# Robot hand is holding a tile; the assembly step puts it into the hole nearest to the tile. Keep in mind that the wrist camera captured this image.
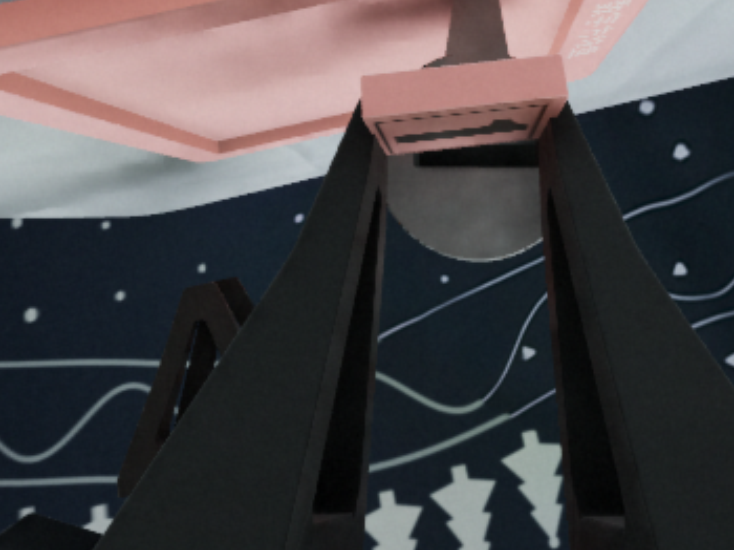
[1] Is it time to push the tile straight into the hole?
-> Not yet. Swing the tile's tail end 4° down in the image, pivoting on its leading end. Twist it 6° clockwise, as seen from its tail end. Shift the tile 3.0 mm right. Then push it straight in.

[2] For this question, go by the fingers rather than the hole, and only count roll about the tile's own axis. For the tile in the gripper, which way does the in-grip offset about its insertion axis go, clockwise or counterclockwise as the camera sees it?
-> counterclockwise

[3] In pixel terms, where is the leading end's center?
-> (463, 129)

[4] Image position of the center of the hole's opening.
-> (477, 151)

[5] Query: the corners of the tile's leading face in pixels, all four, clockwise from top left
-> (382, 121), (539, 103), (545, 138), (384, 156)

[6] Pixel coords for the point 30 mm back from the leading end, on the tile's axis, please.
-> (463, 85)

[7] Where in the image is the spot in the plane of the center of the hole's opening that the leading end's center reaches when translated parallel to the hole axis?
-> (465, 152)

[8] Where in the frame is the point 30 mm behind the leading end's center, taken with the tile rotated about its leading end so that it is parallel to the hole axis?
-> (460, 99)

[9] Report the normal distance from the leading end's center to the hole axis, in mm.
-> 3.0 mm
